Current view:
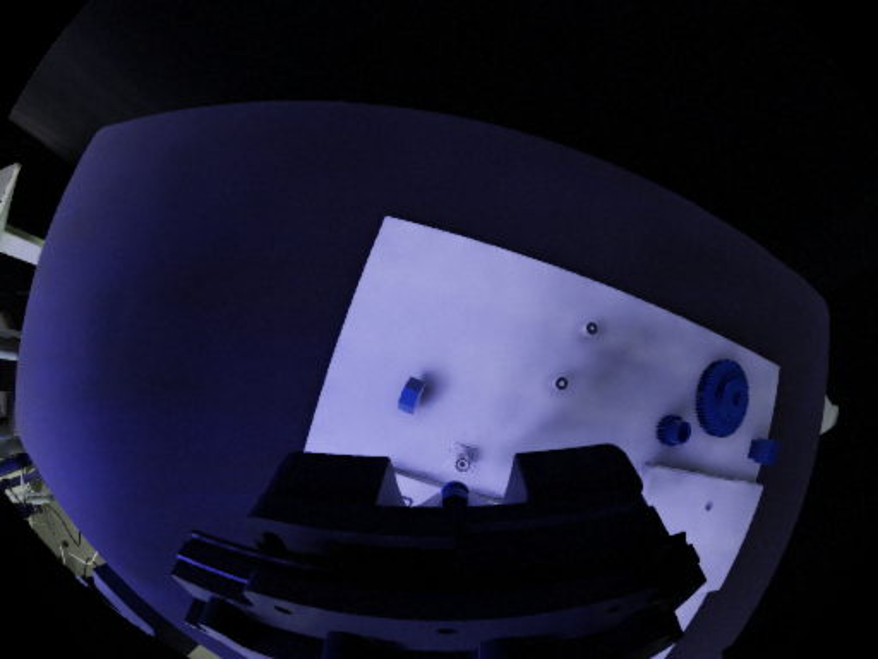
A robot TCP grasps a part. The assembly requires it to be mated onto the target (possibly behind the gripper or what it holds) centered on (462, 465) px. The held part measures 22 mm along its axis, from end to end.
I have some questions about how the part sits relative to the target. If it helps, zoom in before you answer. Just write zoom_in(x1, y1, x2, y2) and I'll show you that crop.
zoom_in(360, 400, 540, 580)
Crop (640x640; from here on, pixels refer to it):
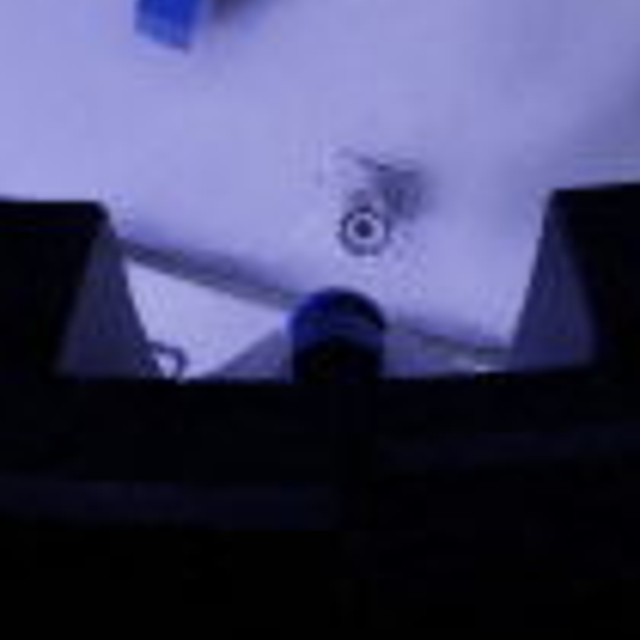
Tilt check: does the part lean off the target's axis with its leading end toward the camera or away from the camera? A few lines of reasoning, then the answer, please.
Leading end at (337, 329)
10 mm back along its center line: (338, 364)
If it were straight, that would be at (338, 353)
The difference has a component of 10.9 px away from the camera
At about 6.54 px/mm, that's 10.9 / 6.54 = 1.7 mm
Its rear end leans asin(1.7 / 10) = 10° that way, so its leading end points toward the camera
Answer: toward
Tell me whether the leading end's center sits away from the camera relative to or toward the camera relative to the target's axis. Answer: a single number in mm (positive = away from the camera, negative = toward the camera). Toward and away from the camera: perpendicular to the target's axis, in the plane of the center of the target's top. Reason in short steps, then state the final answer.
Leading end at (337, 329), target at (364, 233)
Gap along the axis ≈ 26.2 mm
Pushed straight on, it lands at (335, 277)
Its miss has a component of 41.2 px away from the camera
Scale that way ≈ 5.64 px/mm
Offset = 41.2 / 5.64 = 7.3 mm
Answer: 7.3
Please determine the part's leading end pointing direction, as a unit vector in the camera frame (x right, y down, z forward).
[0.03, -0.02, 1.00]
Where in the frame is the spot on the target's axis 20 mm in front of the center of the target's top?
(369, 267)
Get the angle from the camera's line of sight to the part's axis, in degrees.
30°
